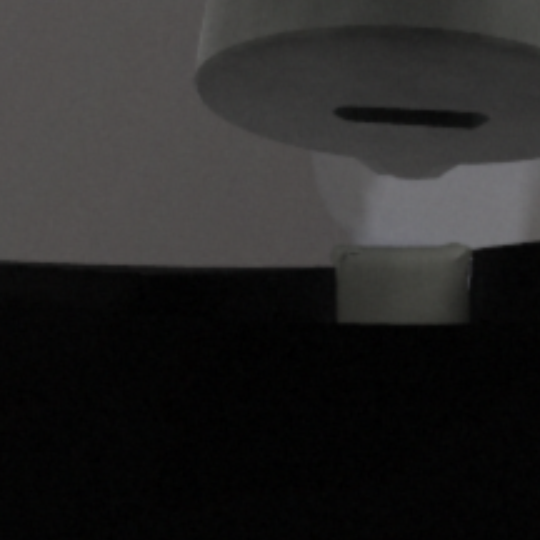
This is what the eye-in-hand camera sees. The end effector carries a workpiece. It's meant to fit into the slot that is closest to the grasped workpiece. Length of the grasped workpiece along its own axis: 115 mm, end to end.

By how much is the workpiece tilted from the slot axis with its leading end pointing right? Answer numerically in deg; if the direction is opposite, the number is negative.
-4
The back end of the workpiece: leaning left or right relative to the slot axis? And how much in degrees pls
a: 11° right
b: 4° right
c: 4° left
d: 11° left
b
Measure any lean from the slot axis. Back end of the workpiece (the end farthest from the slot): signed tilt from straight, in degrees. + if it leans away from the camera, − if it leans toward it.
11°
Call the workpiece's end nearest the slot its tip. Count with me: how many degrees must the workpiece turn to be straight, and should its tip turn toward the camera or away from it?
11 degrees, away from the camera.
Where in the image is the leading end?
x=401, y=242
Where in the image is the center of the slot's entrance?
x=410, y=116
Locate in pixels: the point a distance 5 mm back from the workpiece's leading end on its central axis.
x=401, y=274
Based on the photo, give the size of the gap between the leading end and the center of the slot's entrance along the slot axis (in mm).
20.4 mm
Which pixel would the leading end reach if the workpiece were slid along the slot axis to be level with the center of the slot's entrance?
x=409, y=117
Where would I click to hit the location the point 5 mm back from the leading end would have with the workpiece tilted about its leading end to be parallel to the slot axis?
x=399, y=274
